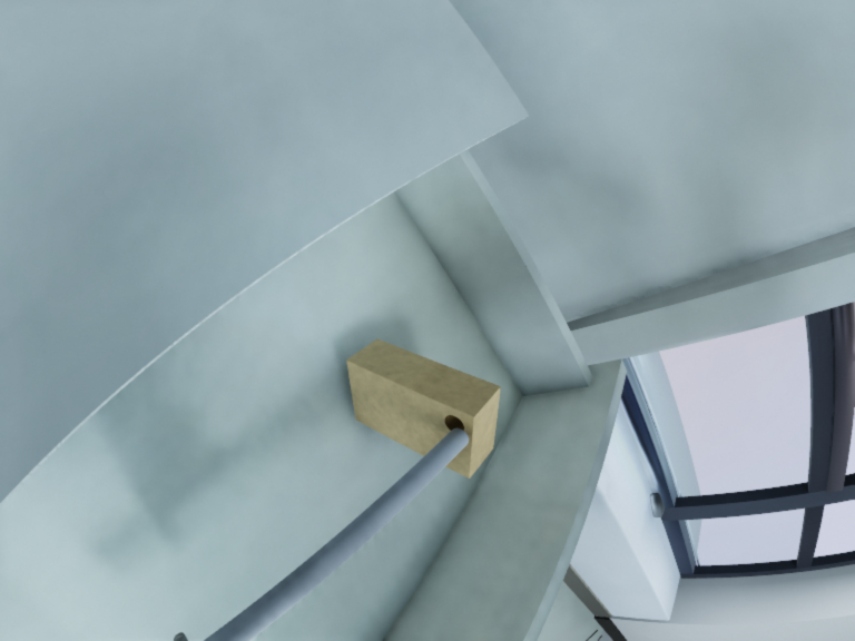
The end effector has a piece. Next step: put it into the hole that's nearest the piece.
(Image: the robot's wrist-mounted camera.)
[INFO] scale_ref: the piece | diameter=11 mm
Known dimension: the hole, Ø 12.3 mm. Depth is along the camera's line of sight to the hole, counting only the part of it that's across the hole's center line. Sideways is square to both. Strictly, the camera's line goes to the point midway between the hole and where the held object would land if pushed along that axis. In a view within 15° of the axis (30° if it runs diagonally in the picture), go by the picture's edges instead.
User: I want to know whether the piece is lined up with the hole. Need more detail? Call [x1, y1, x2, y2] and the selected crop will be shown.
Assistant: [380, 380, 500, 500]
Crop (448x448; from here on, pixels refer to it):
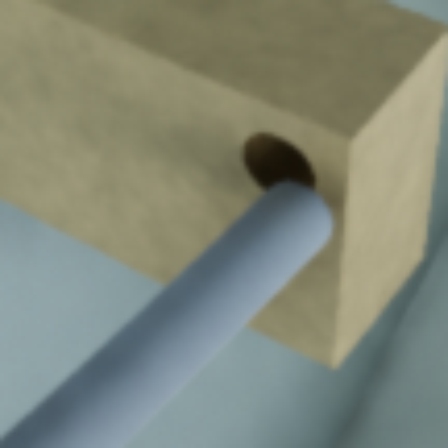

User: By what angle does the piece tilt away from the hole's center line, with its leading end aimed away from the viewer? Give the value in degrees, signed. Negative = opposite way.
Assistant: -3.8

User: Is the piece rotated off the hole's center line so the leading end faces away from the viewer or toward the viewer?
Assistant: Toward

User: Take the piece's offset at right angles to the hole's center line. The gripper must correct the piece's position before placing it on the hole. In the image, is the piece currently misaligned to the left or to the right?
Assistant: To the right

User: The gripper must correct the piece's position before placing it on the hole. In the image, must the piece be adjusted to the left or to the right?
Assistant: To the left

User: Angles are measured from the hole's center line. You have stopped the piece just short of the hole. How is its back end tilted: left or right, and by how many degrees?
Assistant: Left, 2.8°

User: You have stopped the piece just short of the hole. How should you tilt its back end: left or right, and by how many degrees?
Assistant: Right, 2.8°
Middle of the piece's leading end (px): (306,206)
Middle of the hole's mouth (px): (278,168)
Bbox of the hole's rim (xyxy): [242, 133, 315, 202]
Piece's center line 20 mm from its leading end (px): (219,292)
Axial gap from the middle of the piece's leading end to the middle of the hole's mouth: 2 mm
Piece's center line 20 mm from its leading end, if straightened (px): (228,293)
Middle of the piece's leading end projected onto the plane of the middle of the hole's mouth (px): (312,199)
